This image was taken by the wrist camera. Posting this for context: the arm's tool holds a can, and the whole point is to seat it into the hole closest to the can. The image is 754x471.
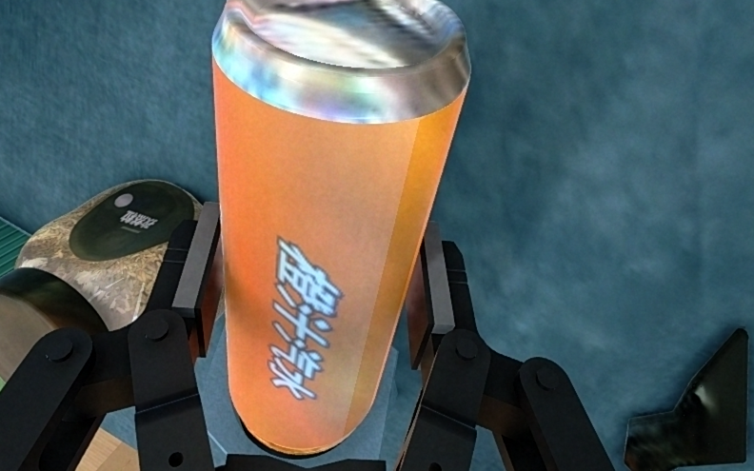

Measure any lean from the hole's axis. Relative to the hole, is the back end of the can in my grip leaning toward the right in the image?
Yes

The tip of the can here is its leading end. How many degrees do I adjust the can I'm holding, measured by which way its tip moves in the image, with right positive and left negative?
2°

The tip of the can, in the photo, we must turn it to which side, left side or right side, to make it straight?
right

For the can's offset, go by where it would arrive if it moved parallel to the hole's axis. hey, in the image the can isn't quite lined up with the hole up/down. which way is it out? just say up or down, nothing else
down

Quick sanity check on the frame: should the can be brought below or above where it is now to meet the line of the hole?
Above

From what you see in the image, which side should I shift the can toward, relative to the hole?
The left

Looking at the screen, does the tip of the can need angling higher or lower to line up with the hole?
Higher

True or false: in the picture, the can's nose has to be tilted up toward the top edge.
True

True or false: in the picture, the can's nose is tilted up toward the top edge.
False
